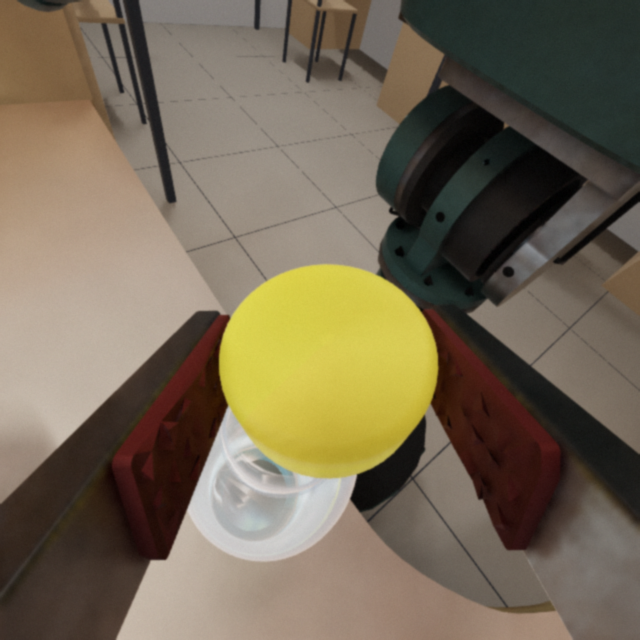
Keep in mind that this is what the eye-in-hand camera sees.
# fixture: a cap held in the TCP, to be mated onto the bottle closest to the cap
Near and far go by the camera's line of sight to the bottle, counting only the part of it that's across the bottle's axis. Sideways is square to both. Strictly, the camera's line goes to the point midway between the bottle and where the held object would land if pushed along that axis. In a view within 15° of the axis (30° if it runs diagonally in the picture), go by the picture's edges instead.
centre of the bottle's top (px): [293, 407]
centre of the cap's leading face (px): [326, 378]
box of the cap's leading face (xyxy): [235, 304, 418, 479]
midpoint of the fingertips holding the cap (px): [326, 344]
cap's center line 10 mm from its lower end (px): [327, 358]
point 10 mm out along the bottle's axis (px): [299, 394]
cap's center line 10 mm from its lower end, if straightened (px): [338, 358]
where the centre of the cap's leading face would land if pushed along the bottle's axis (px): [312, 403]
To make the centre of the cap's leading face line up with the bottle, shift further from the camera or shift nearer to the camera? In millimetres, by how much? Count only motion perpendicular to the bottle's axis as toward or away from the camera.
4 mm nearer
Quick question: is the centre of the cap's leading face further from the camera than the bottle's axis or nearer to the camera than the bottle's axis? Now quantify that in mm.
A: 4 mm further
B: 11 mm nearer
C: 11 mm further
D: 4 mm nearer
A
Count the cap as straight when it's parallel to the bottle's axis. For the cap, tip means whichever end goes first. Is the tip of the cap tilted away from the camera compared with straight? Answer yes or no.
yes
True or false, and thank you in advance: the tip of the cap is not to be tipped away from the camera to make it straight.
True
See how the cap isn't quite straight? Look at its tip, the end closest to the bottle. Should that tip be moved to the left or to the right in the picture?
Left
